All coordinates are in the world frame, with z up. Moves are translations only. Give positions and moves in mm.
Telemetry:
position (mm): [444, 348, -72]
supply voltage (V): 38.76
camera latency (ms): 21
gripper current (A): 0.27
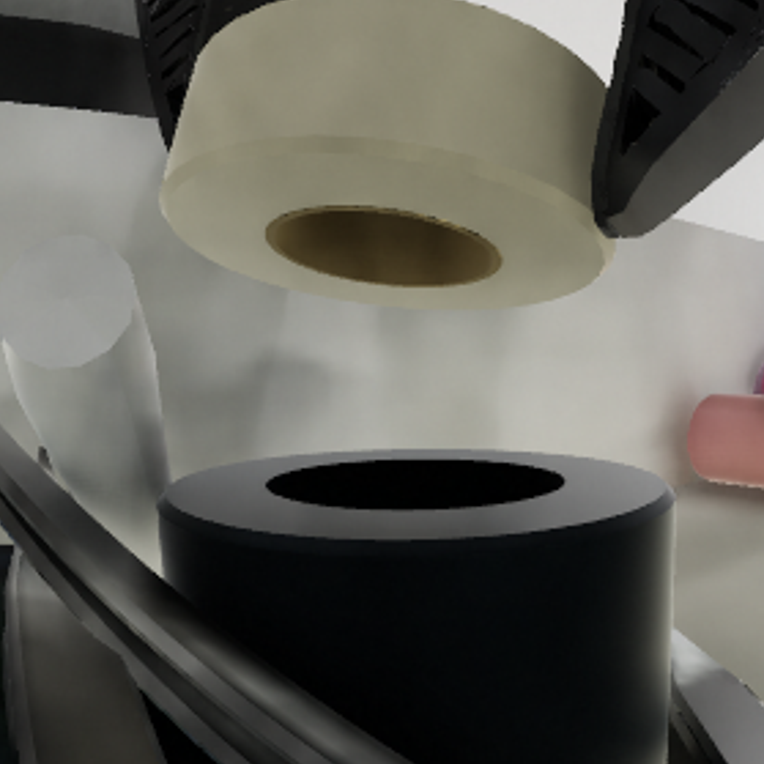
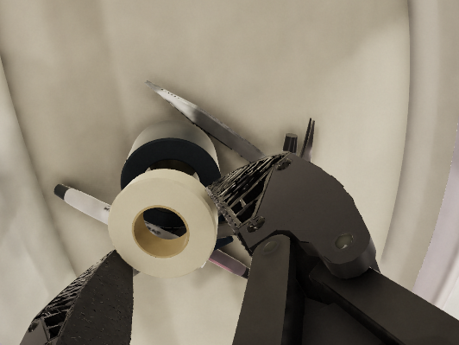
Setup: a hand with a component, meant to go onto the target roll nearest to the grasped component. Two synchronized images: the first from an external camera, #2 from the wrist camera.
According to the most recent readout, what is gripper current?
0.27 A
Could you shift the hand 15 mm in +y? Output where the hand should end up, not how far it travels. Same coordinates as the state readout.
[444, 363, -72]
